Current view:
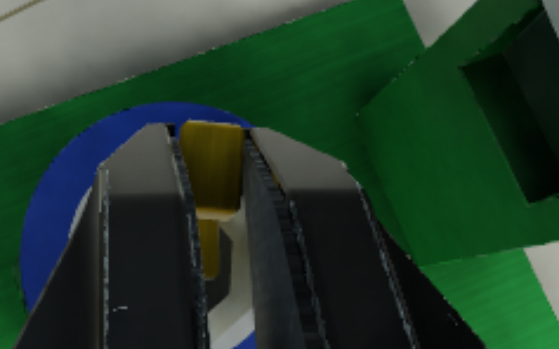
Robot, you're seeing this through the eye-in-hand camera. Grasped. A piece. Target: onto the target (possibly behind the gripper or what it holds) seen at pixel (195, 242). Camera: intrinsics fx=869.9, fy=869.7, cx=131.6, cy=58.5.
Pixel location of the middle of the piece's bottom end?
(206, 176)
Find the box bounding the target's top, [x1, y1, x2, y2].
[169, 208, 221, 278]
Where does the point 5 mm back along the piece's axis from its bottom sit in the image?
(209, 169)
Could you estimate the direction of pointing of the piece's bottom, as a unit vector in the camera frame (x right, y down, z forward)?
[0.01, 0.30, 0.95]
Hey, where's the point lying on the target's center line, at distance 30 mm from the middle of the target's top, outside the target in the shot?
(210, 222)
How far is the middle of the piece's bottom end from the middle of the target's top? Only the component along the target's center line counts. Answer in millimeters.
Unclear from nearly end-on: about 23 to 39 mm. A side view would help.
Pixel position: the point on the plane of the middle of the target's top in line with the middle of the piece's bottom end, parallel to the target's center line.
(191, 207)
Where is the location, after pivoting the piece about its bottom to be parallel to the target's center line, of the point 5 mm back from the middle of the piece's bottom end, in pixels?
(209, 169)
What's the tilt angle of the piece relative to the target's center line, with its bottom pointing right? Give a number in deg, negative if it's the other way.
+0.1
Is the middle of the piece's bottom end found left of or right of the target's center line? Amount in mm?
Left, 0.5 mm
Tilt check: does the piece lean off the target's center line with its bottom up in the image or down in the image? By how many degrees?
Down, 0.5 deg
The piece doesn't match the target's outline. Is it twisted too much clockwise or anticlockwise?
clockwise
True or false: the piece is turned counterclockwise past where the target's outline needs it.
False
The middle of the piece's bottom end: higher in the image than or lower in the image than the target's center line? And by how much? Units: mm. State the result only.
Higher, 5.6 mm
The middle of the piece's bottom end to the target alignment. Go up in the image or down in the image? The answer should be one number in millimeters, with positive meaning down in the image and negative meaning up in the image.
+5.6
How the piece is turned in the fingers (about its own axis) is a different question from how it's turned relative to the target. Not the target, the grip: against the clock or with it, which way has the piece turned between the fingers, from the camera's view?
with
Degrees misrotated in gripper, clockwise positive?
+6.9°
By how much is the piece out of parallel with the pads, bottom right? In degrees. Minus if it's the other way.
-0.2
